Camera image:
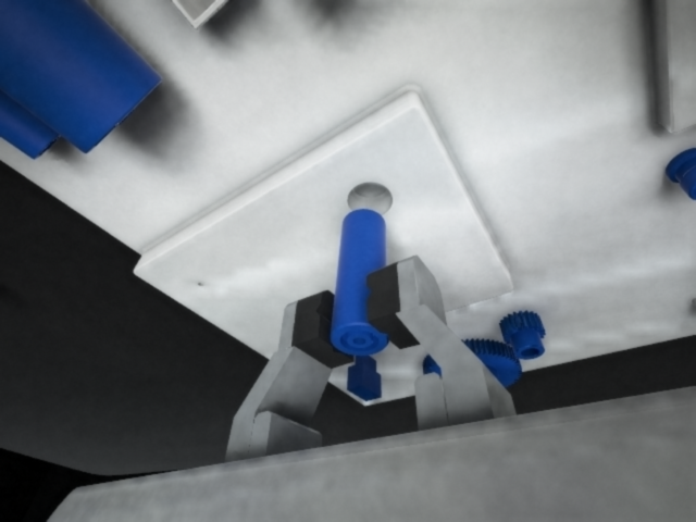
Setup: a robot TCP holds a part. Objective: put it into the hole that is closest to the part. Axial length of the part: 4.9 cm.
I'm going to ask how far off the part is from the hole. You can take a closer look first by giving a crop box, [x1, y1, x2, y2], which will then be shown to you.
[240, 160, 460, 380]
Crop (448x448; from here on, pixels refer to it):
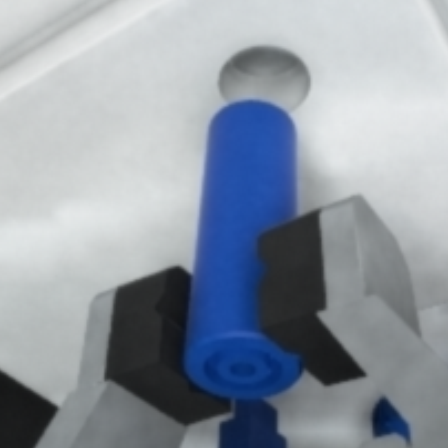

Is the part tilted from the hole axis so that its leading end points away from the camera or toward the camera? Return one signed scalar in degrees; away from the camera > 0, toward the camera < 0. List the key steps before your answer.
If it were straight, the part would be seen about 41° from end-on
It's seen about 40° from end-on
Its back end leans 41 - 40 = 1° toward the camera, so its leading end points away from the camera
So: 1

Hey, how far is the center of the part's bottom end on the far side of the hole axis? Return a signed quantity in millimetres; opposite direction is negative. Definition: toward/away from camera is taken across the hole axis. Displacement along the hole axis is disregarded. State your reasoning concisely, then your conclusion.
Leading end at (252, 134), hole at (264, 84)
Gap along the axis ≈ 9.3 mm
Pushed straight in, it lands at (252, 101)
Its miss has a component of 16.9 px away from the camera
Scale that way ≈ 4.27 px/mm
Offset = 16.9 / 4.27 = 4.0 mm
So: 4.0
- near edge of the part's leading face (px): (252, 98)
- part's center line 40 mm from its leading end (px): (245, 314)
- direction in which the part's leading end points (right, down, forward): [0.06, -0.71, 0.70]
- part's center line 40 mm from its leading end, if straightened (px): (248, 318)
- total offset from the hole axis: 4.5 mm
